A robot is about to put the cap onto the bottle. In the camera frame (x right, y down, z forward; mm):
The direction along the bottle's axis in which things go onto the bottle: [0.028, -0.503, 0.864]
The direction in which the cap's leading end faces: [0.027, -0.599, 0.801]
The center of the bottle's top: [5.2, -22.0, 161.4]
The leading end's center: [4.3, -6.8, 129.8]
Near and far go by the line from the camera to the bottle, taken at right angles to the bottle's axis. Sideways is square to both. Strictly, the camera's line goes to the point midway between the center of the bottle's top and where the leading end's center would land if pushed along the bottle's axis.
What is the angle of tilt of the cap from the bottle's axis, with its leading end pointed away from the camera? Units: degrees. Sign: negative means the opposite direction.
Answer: -7

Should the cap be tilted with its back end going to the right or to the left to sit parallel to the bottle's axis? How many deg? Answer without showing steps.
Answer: 0°

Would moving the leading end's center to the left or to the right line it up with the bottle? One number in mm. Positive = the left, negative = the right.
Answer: 0.1

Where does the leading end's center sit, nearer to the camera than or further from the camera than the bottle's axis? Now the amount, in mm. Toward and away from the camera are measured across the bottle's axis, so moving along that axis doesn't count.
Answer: 2.8 mm nearer
